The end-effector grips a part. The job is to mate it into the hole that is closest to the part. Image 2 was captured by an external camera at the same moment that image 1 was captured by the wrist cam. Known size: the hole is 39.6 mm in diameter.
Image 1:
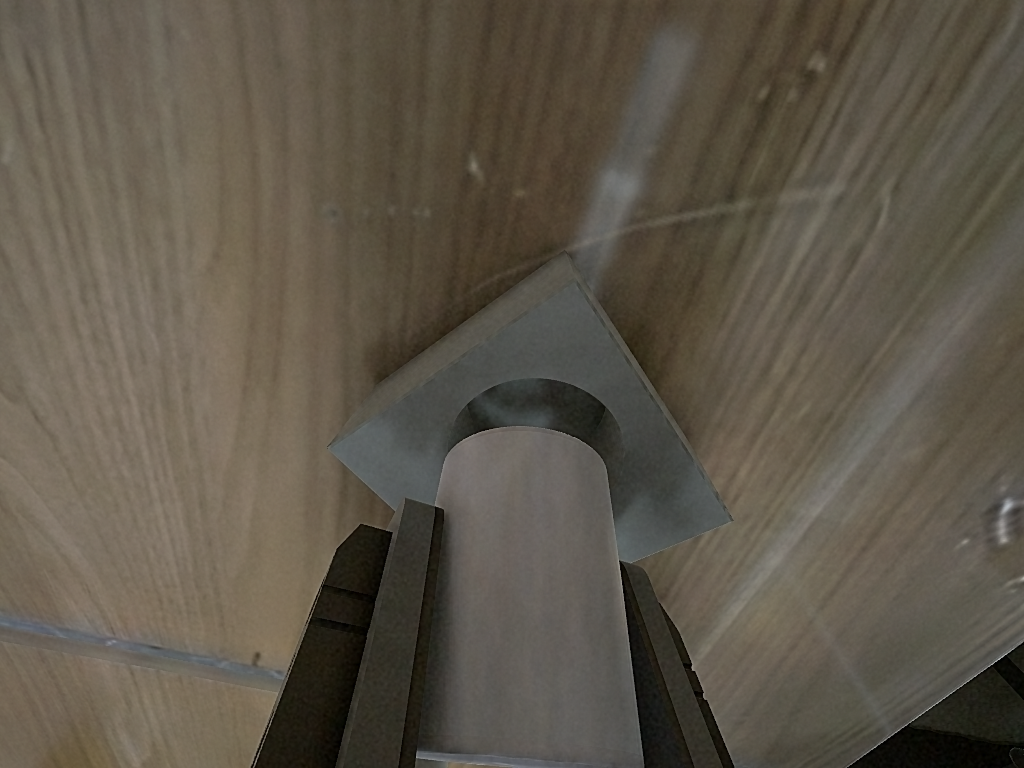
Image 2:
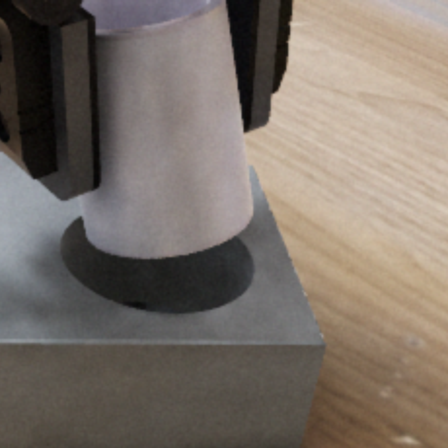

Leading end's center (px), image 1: (524, 476)
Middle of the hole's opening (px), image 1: (534, 457)
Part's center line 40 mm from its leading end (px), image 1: (514, 725)
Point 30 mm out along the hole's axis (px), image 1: (533, 572)
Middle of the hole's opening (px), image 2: (158, 255)
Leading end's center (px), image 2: (170, 221)
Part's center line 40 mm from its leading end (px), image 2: (137, 26)
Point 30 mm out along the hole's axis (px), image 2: (178, 124)
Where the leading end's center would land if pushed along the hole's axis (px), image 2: (165, 251)
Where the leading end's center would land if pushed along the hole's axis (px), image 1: (525, 455)

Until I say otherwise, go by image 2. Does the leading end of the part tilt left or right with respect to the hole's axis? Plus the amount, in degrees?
Right, 17°

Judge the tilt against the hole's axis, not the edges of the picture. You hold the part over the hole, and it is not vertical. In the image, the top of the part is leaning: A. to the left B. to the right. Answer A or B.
A

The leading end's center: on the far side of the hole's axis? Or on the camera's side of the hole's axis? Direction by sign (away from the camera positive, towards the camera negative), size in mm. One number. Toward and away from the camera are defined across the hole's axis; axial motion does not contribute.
1.8

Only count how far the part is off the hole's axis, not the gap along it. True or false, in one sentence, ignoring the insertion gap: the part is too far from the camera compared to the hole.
True, it is too far from the camera.

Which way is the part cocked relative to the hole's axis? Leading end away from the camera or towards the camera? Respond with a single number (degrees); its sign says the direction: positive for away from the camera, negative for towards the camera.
-7

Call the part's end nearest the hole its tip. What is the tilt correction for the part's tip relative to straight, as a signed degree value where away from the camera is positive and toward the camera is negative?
+7°
